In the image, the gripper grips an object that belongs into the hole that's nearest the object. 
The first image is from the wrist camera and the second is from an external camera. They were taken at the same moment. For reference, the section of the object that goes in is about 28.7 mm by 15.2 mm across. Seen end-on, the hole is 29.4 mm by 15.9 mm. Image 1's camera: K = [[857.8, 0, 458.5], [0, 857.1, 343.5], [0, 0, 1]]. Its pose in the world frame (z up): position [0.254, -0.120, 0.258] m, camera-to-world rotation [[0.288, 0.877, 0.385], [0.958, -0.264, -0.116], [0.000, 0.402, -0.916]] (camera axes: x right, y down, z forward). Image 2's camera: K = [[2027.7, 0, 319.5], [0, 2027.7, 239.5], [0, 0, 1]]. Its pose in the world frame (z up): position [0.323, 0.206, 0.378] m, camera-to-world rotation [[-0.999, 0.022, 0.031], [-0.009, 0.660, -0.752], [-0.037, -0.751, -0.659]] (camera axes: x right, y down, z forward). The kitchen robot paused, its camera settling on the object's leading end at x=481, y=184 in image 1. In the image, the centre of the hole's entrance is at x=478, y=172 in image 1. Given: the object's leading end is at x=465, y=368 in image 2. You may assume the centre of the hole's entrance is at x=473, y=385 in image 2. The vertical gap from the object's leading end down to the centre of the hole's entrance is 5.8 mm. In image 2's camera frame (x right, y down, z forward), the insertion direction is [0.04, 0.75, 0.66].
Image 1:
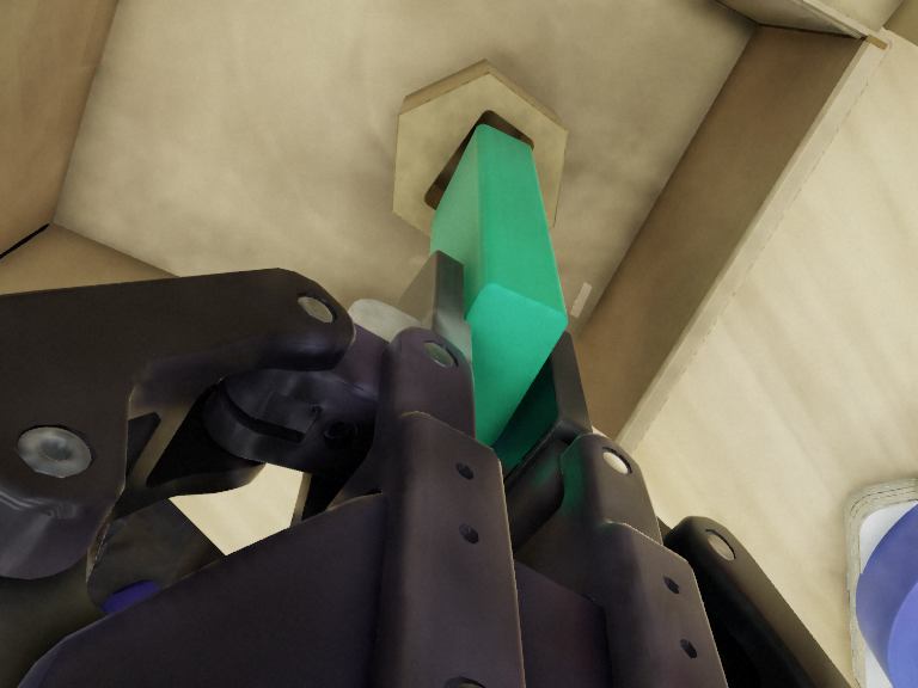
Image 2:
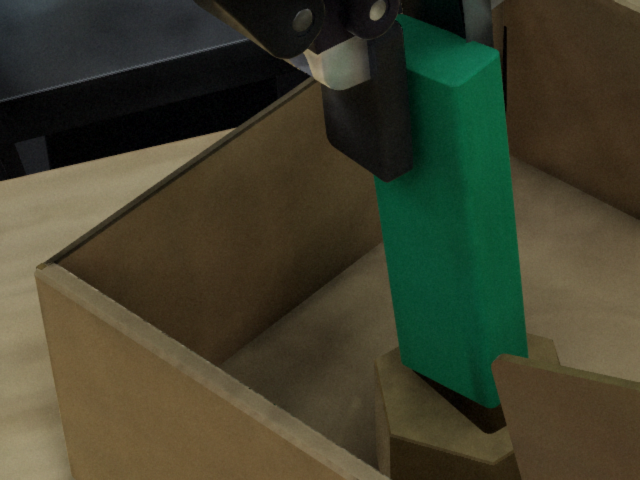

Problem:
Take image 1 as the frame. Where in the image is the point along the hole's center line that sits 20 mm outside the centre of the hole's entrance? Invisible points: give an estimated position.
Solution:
x=480, y=190
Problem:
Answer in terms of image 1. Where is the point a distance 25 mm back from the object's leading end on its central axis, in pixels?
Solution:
x=483, y=221
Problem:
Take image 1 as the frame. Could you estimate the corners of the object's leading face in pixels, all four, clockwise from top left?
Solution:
x=479, y=120, x=534, y=147, x=483, y=244, x=430, y=220
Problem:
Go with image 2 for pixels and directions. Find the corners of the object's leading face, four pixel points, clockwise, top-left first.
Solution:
x=397, y=362, x=439, y=327, x=534, y=373, x=492, y=411
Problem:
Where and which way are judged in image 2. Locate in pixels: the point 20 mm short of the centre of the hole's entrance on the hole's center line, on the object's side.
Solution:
x=474, y=323
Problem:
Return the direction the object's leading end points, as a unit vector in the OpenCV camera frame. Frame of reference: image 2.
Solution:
[0.14, 0.77, 0.62]
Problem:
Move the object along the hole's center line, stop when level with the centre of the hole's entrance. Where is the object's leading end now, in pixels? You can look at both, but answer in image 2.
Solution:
x=464, y=386
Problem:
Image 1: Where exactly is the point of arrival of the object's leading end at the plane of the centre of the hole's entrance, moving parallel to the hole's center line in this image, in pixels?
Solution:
x=480, y=179
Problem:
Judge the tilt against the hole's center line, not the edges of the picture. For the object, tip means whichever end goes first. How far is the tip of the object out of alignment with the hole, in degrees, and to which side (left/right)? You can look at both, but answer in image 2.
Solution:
6 degrees, right
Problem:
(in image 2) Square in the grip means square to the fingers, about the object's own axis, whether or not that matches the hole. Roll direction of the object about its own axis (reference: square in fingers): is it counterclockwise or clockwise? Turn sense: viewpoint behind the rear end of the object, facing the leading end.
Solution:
counterclockwise
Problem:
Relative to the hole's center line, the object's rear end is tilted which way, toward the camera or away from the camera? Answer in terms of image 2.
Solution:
away
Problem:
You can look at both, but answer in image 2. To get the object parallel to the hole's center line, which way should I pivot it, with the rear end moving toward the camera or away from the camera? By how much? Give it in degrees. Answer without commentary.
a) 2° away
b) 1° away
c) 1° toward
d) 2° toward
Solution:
d
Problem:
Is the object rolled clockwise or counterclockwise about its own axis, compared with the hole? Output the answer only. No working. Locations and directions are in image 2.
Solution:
counterclockwise
